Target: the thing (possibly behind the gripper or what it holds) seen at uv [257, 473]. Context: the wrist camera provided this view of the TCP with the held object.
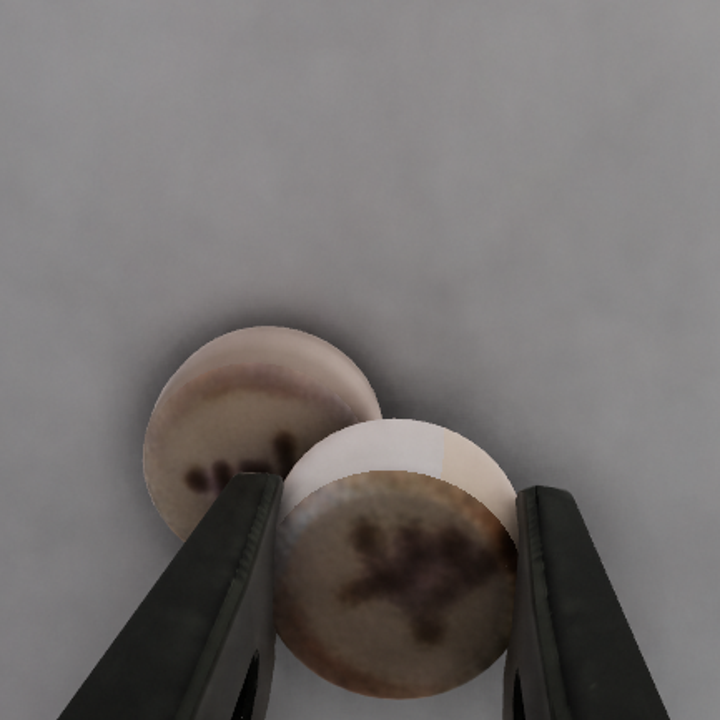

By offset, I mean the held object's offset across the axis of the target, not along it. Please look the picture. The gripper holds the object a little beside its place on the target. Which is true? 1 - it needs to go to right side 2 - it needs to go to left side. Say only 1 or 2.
2
